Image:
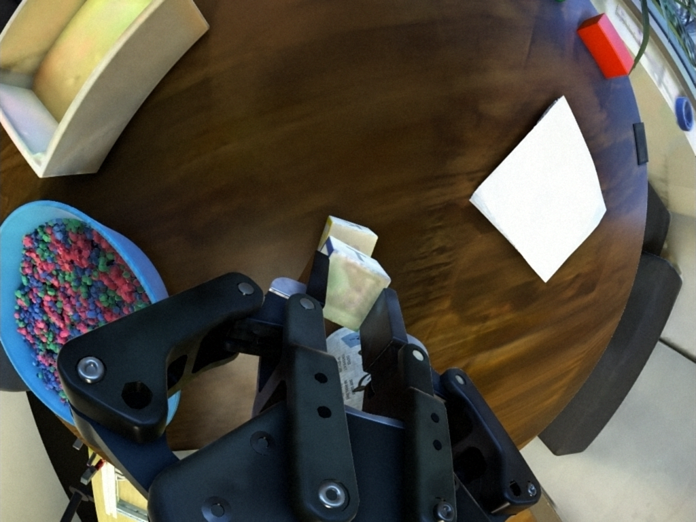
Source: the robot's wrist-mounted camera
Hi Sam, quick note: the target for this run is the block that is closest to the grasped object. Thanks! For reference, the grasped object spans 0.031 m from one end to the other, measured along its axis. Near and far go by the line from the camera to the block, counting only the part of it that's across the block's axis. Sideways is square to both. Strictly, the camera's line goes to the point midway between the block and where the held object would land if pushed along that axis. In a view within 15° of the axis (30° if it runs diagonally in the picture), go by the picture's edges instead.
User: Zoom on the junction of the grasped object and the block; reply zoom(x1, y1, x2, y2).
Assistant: zoom(270, 200, 420, 350)
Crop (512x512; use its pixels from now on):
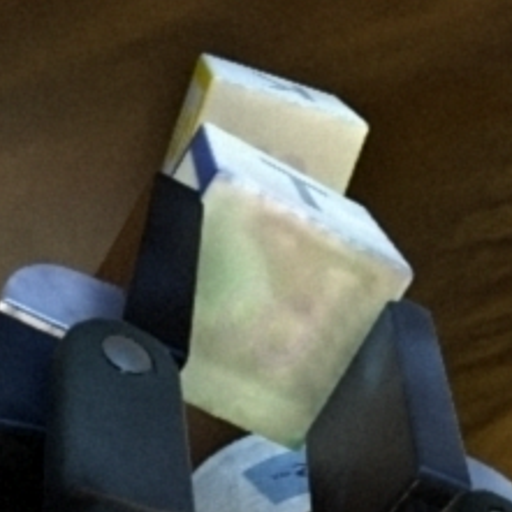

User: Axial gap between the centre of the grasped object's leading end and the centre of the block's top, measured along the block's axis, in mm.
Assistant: 21.9 mm

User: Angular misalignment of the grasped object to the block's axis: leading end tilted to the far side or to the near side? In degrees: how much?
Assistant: 0 deg

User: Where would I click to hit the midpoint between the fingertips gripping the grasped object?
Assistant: (257, 297)

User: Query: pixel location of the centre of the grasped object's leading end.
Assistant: (237, 245)

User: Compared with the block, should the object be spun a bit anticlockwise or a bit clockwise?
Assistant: anticlockwise

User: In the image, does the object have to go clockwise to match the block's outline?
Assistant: No.

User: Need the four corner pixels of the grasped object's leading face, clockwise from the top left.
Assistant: (200, 117), (367, 208), (271, 364), (107, 283)

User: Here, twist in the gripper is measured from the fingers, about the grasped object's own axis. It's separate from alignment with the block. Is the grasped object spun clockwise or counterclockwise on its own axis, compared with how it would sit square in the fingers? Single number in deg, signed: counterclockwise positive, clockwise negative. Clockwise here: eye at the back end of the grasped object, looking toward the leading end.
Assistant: -1

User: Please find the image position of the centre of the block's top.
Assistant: (265, 178)

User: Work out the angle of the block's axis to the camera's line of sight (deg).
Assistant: 16 deg

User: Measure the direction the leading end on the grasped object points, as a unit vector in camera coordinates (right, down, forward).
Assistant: [-0.13, -0.27, 0.95]

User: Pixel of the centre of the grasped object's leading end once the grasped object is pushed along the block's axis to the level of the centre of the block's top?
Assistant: (223, 207)

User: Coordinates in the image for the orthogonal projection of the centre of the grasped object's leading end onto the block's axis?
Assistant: (285, 212)

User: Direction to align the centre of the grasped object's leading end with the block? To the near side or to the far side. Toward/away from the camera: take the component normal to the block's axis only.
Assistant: near side

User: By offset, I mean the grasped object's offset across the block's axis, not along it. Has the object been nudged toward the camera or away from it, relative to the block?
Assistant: Away from it

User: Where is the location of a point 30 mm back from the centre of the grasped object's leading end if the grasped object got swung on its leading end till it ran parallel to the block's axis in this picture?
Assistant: (264, 316)

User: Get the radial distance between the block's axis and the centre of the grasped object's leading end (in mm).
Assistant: 9.1 mm
